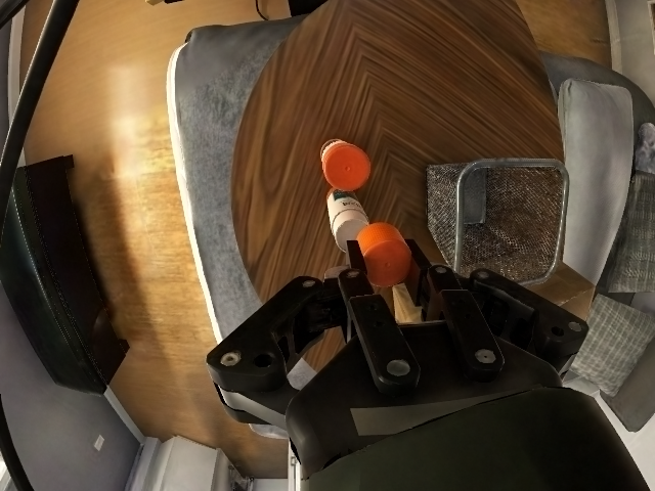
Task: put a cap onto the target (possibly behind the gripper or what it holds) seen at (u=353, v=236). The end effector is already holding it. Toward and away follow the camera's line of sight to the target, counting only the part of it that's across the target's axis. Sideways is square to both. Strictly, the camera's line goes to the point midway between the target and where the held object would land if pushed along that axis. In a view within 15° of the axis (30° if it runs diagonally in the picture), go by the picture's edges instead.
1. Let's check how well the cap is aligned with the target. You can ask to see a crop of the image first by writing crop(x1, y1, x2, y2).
crop(320, 170, 440, 290)
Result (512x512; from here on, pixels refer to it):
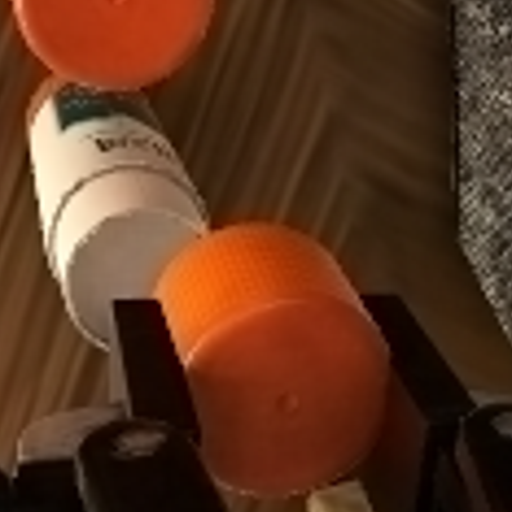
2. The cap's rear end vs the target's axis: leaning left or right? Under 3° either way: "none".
none
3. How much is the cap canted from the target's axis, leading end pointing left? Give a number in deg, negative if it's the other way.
-2
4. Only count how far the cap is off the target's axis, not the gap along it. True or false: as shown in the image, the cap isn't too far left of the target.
True
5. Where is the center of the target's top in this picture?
(143, 284)
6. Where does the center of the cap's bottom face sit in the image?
(250, 319)
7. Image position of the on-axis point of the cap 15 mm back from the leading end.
(271, 367)
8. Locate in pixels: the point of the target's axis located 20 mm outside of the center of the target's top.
(162, 337)
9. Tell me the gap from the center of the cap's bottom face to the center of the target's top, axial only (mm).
20
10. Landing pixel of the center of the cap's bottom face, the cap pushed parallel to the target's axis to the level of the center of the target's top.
(223, 268)
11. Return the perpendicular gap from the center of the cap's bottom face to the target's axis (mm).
12
